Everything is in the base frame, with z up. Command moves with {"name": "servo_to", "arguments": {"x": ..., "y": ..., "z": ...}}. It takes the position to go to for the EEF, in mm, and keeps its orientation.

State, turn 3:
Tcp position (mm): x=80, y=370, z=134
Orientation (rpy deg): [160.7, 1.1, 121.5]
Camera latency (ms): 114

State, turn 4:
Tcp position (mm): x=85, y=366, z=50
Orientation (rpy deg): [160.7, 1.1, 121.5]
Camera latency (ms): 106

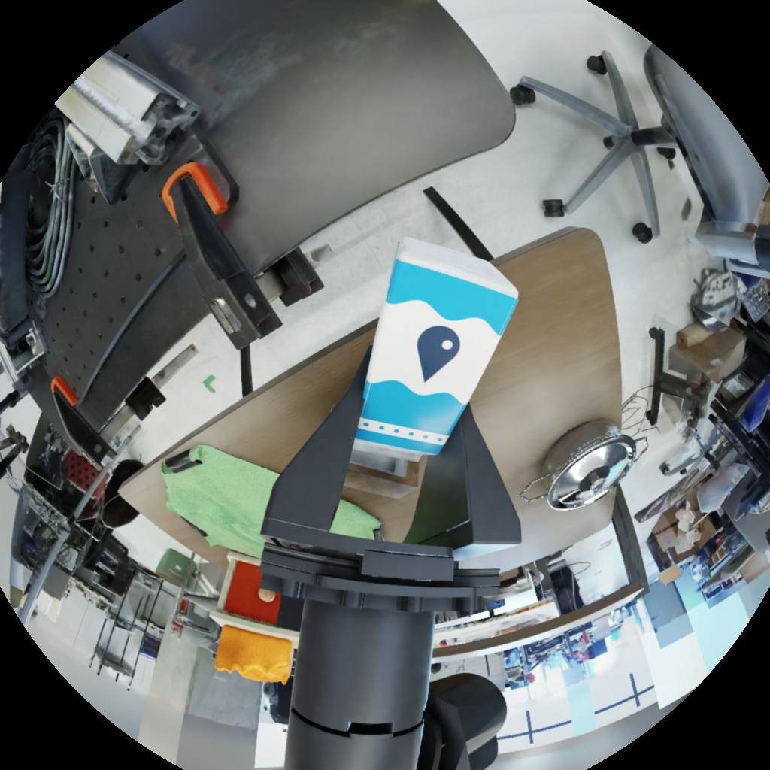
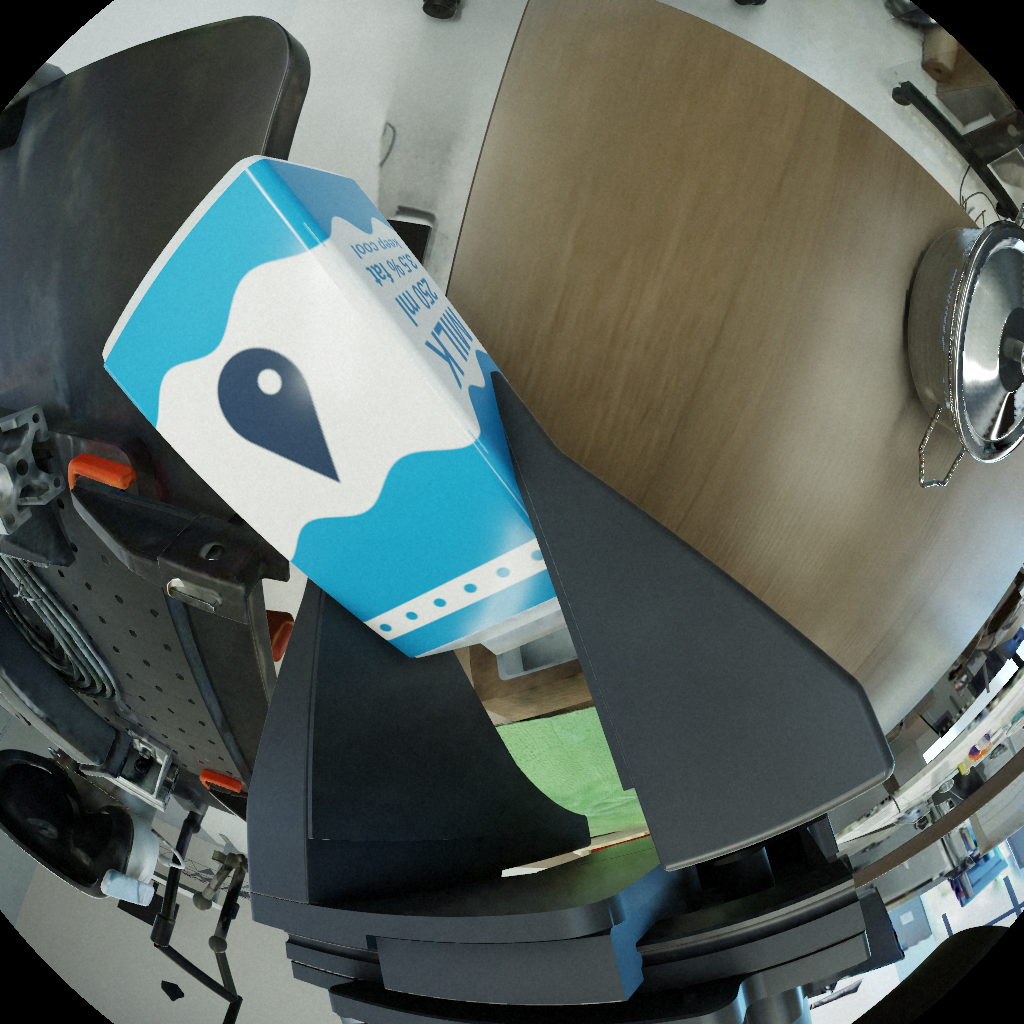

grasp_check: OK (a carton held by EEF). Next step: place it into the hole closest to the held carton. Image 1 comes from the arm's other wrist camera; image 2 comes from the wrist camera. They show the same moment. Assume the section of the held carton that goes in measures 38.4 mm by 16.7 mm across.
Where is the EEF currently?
x=85, y=366, z=50

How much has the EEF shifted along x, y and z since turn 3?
x=5, y=-4, z=-84
